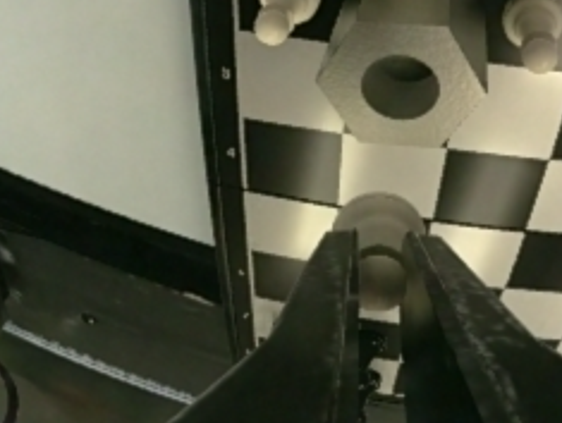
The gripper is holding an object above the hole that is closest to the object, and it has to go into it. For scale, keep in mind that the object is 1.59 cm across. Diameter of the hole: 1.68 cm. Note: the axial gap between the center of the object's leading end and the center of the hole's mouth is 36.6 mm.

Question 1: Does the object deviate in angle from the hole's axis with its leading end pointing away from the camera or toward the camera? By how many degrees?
away, 28°
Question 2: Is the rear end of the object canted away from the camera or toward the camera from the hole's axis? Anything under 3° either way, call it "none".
toward
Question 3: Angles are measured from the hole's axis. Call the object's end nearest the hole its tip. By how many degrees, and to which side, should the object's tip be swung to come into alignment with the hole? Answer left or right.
4 degrees, right
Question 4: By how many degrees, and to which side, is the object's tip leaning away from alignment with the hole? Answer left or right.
4 degrees, left
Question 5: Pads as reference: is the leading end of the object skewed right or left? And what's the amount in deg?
right, 3°
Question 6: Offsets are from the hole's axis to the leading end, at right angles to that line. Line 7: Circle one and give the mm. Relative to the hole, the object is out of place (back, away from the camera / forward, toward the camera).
Back, away from the camera, 5 mm
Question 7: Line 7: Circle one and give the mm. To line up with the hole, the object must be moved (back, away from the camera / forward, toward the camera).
Forward, toward the camera, 5 mm
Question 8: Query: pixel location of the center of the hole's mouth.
[400, 88]
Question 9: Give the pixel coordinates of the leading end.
[378, 233]
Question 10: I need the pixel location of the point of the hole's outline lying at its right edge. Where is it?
[439, 95]
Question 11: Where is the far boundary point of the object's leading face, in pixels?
[371, 275]
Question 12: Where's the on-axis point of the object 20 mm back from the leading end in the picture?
[377, 283]
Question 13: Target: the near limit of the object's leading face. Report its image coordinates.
[384, 190]
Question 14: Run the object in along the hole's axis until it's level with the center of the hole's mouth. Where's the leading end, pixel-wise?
[400, 107]
